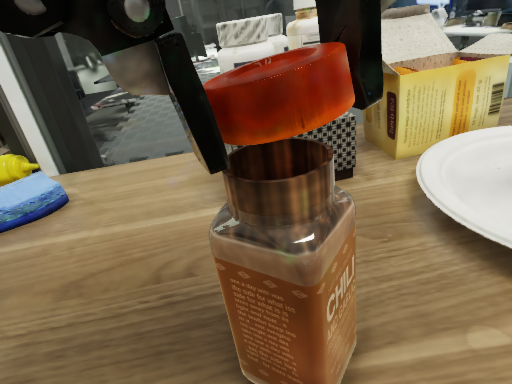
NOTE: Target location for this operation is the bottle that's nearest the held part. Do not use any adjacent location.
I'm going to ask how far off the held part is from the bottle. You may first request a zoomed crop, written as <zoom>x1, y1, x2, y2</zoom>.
<zoom>180, 10, 410, 240</zoom>
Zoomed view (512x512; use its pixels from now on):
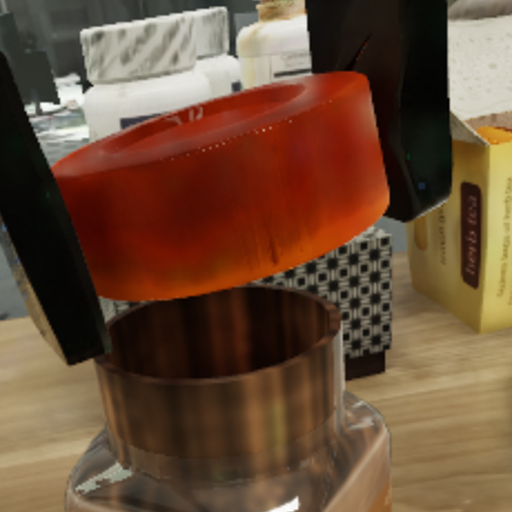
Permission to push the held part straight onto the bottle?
No. Tilt the held part's top 8° right, pivoting on its lower end. Move the held part 0.0039 m left and 0.0027 m toward the camera. Then push it straight on.
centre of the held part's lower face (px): (230, 235)
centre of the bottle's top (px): (213, 326)
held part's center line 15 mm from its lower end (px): (202, 128)
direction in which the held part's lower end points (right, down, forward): [0.28, 0.85, 0.45]
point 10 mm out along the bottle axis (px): (205, 261)
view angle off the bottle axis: 68°
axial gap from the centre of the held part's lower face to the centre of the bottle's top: 0.0126 m
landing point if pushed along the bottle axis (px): (238, 317)
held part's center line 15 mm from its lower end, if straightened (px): (218, 124)
